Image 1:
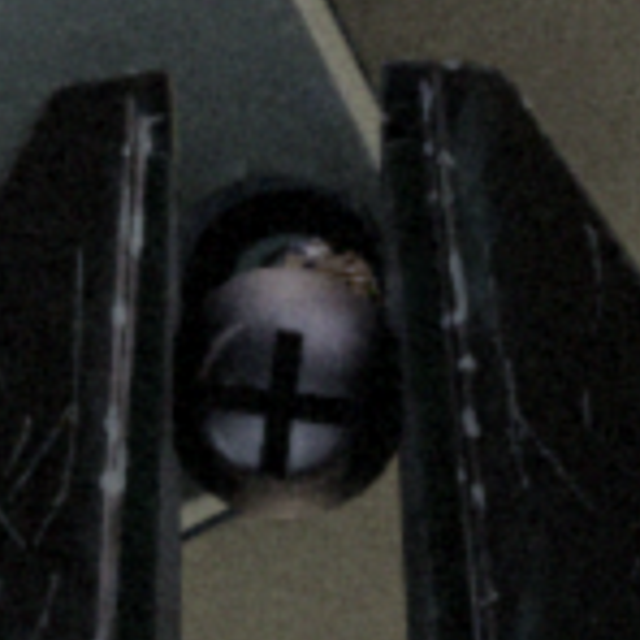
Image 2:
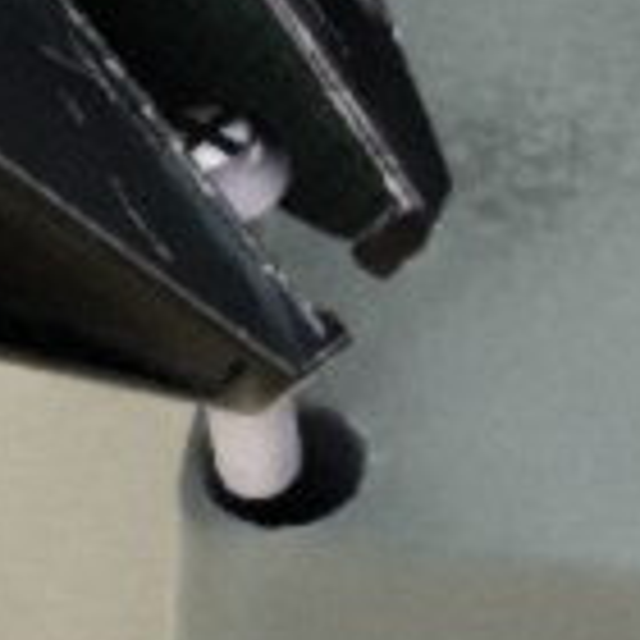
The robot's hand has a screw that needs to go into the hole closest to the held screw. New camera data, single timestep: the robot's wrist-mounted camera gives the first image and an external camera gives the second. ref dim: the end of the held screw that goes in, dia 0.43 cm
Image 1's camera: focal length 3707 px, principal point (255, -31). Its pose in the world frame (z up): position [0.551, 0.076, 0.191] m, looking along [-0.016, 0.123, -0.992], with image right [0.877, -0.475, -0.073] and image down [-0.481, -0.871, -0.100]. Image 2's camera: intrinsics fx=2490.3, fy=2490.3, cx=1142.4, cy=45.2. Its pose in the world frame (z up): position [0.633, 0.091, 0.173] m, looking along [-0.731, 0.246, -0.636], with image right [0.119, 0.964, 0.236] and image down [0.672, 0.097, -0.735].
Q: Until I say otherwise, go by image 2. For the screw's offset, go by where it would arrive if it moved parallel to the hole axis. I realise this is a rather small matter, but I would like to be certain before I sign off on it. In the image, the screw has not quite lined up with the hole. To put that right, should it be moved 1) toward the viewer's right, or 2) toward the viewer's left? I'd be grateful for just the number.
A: 1
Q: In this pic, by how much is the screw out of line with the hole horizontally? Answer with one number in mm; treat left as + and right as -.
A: +1 mm
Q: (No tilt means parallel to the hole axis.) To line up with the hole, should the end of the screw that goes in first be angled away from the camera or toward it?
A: away
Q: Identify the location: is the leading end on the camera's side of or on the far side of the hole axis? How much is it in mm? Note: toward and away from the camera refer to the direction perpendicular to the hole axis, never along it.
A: 1 mm to the camera's side
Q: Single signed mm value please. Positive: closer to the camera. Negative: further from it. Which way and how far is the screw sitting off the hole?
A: 1
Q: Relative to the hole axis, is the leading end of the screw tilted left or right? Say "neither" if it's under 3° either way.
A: Right
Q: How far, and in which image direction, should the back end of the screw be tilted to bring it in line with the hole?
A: 7° to the right
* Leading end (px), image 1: (319, 296)
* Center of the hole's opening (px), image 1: (270, 292)
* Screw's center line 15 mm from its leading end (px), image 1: (297, 358)
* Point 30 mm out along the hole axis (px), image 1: (194, 276)
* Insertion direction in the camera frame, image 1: [0.07, 0.10, 0.99]
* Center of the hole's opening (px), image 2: (284, 462)
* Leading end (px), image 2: (262, 475)
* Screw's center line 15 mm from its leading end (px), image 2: (227, 271)
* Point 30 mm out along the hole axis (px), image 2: (296, 55)
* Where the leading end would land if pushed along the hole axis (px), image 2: (261, 483)
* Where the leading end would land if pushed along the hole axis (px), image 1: (320, 296)
